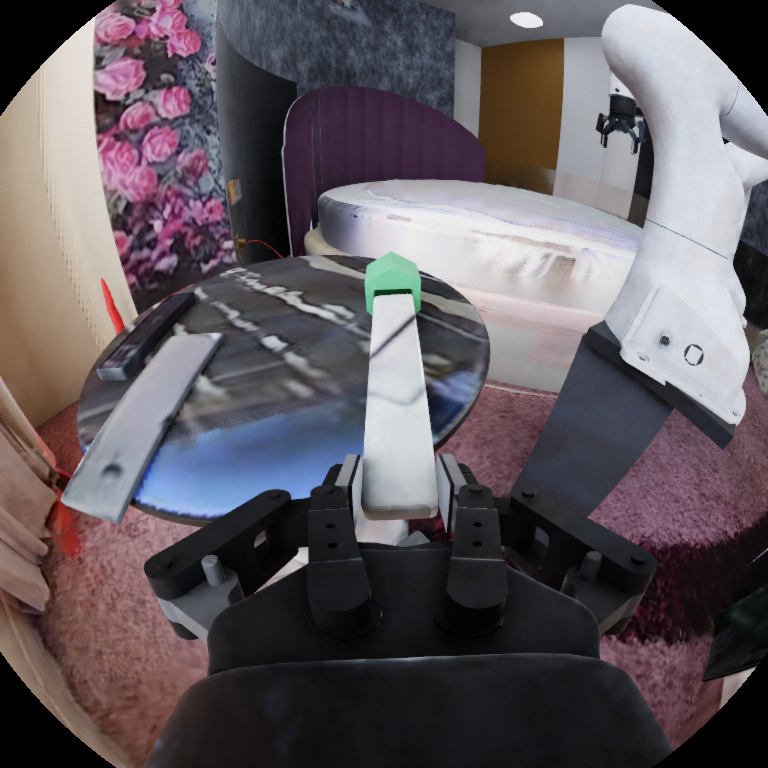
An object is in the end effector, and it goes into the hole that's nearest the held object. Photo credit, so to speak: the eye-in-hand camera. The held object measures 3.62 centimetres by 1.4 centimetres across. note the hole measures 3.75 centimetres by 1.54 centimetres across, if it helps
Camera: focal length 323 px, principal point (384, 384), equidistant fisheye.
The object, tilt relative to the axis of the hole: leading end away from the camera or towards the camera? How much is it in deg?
2 degrees towards

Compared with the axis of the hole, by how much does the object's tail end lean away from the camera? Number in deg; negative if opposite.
2

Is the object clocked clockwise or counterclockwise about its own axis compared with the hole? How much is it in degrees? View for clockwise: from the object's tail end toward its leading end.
2 degrees counterclockwise

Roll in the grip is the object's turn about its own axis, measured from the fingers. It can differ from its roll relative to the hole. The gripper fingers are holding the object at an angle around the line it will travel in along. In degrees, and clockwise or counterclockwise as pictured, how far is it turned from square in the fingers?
4 degrees, counterclockwise

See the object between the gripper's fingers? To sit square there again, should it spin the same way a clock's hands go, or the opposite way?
It should spin the same way as a clock's hands, by 4°.

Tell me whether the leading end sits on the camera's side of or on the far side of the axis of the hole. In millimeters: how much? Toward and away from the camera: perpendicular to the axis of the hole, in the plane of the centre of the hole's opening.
2.7 mm to the far side

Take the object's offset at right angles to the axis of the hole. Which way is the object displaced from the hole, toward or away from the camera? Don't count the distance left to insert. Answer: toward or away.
away

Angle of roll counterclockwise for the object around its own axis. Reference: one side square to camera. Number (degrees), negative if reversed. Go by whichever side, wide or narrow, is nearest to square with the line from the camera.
2

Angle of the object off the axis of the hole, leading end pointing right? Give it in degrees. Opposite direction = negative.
1
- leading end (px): (393, 300)
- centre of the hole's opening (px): (393, 296)
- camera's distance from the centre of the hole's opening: 31.1 cm
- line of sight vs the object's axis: 27 degrees
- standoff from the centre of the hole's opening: 2.8 mm
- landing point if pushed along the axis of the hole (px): (393, 299)
